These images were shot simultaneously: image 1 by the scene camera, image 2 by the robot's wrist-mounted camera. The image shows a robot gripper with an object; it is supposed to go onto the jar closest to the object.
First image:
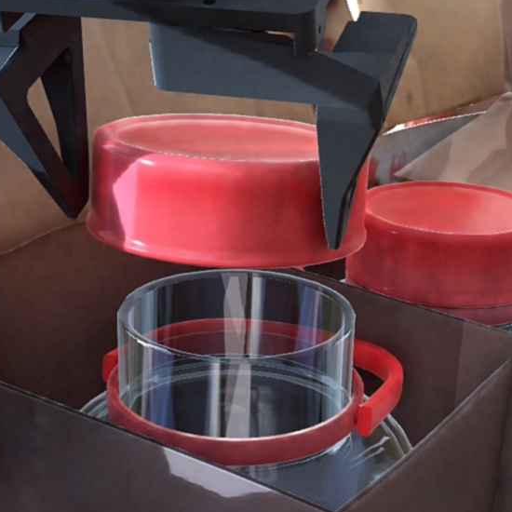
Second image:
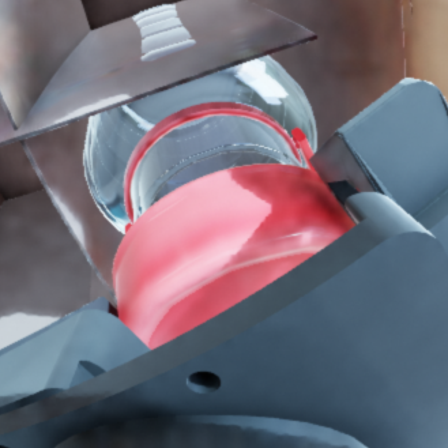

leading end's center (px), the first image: [227, 228]
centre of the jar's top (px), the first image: [237, 309]
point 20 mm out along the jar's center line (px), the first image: [238, 264]
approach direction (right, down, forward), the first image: [-0.03, 0.94, 0.35]
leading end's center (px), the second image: [240, 267]
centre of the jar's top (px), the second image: [230, 228]
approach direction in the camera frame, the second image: [-0.20, -0.40, 0.89]
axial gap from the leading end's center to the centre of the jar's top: 38.5 mm
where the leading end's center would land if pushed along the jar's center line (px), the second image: [221, 215]
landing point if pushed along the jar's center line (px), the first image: [226, 318]
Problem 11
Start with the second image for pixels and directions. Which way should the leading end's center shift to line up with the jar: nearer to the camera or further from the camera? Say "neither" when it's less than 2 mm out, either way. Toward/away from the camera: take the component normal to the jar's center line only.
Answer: further
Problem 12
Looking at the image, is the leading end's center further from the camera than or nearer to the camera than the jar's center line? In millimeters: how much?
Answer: nearer, 10.4 mm
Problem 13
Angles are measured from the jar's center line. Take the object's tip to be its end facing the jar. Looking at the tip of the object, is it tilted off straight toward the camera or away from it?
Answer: Toward
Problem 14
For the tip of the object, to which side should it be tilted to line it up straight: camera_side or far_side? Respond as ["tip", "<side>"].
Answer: ["tip", "far_side"]
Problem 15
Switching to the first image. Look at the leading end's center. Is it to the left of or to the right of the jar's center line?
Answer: left
